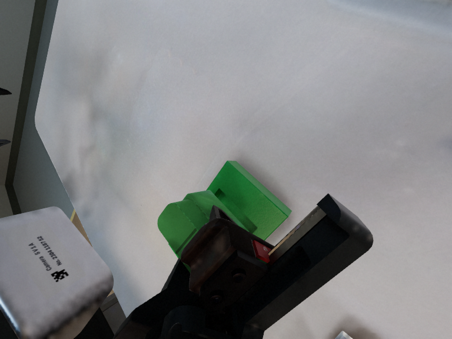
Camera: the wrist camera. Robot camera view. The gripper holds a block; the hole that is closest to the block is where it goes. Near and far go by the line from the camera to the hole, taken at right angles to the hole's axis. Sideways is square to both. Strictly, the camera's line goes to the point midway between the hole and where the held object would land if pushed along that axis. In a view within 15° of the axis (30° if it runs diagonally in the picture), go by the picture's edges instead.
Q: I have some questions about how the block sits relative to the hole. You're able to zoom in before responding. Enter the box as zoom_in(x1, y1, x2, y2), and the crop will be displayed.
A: zoom_in(160, 130, 320, 290)
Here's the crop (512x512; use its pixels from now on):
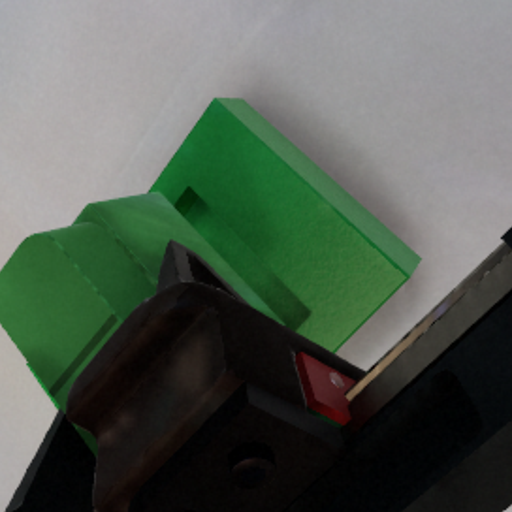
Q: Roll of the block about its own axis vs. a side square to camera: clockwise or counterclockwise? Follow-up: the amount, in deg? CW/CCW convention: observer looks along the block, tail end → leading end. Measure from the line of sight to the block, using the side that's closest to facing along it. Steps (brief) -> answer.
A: Across its leading end, its midline runs from x=132, y=222 to x=262, y=368
Square to the camera, that would run from x=149, y=207 to x=242, y=383
So it's rolled about 16° counterclockwise
So: counterclockwise, 16 degrees
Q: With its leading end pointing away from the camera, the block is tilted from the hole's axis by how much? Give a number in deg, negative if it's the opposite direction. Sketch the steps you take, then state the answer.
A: Leading end at x=193, y=291
50 mm back along its center line: x=100, y=345
If it were straight, that would be at x=86, y=351
The difference has a component of 14.9 px towards the camera
At about 3.07 px/mm, that's 14.9 / 3.07 = 4.9 mm
Its tail end leans asin(4.9 / 50) = 6° that way, so its leading end points away from the camera
So: +6
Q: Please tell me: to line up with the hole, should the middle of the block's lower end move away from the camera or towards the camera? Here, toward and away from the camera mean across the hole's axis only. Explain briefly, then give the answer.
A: Leading end at x=193, y=291, hole at x=221, y=275
Gap along the axis ≈ 25.7 mm
Pushed straight in, it lands at x=230, y=271
Its miss has a component of 9.4 px towards the camera
Scale that way ≈ 2.34 px/mm
Offset = 9.4 / 2.34 = 4.0 mm
So: away
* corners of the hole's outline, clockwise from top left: x=188, y=185, x=312, y=312, x=257, y=371, x=145, y=243
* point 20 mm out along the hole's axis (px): x=193, y=291
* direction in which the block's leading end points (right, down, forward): [0.41, 0.02, 0.91]
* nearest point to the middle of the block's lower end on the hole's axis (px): x=184, y=296
